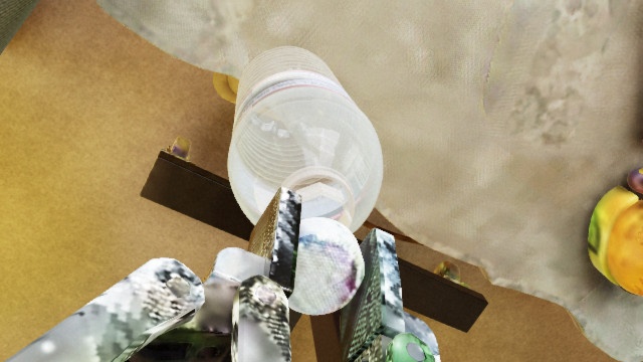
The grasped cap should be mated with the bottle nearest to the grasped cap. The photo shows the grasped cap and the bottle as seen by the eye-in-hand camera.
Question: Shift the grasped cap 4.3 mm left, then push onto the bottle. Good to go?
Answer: Not yet. That move goes the wrong way. Move the grasped cap 4.3 mm right. Then guide it straight on.
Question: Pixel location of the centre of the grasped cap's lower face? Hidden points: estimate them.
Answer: (315, 258)
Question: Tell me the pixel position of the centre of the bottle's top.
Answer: (320, 220)
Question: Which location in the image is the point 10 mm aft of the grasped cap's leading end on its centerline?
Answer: (318, 275)
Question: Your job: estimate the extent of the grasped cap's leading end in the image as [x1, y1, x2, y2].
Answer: [269, 216, 359, 297]
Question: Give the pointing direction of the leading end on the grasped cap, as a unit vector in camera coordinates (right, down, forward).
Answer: [-0.11, -0.34, 0.93]
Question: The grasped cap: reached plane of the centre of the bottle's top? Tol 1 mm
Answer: no
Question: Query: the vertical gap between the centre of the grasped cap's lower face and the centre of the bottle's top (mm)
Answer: 22.8 mm
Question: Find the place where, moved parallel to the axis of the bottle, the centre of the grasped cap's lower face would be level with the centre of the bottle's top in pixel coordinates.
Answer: (307, 224)
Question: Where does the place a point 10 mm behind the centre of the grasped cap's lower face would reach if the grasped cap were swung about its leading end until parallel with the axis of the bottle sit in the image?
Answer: (318, 276)
